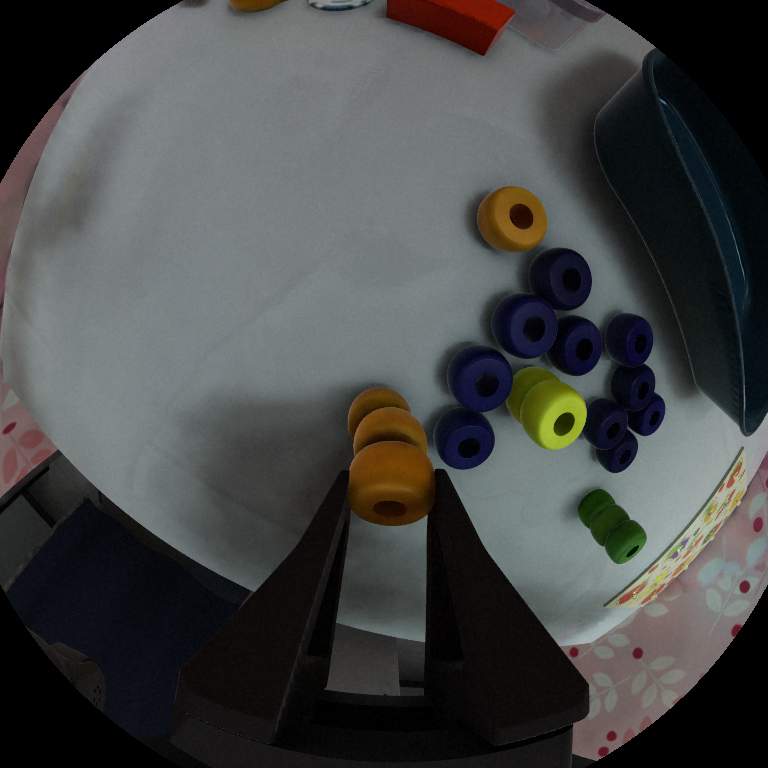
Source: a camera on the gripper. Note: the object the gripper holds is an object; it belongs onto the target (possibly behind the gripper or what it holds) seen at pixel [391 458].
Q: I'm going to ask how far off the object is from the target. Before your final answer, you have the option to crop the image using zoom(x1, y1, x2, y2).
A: zoom(320, 390, 460, 530)
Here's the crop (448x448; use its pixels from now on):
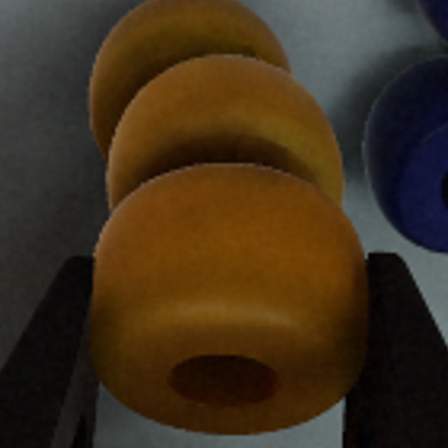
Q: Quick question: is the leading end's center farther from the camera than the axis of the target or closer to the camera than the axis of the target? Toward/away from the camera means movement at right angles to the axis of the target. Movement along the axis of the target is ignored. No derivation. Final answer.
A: closer
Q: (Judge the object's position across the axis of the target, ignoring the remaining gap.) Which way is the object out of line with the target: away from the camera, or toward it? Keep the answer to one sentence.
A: It is out of line toward the camera.
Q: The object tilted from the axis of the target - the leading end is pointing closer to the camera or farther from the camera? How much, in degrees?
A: closer, 16.2°
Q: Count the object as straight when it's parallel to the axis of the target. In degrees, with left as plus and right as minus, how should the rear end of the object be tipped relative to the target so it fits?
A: -5.9°
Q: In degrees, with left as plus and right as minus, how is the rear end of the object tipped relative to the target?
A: +5.9°
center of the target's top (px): [228, 219]
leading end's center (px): [231, 234]
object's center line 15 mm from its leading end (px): [225, 353]
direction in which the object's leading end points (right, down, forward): [0.06, -0.59, 0.80]
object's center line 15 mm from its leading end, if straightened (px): [239, 324]
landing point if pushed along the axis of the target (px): [229, 203]
